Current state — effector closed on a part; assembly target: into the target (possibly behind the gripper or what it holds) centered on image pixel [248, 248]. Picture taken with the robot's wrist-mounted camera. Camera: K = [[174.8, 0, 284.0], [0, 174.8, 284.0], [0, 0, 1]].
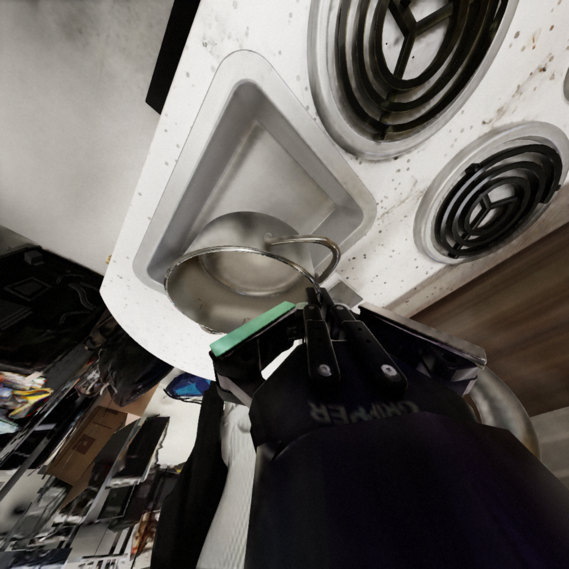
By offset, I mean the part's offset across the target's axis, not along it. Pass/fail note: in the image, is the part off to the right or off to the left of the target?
Off to the right
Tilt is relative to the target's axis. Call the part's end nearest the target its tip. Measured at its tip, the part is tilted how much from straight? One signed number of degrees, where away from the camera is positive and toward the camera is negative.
-16°
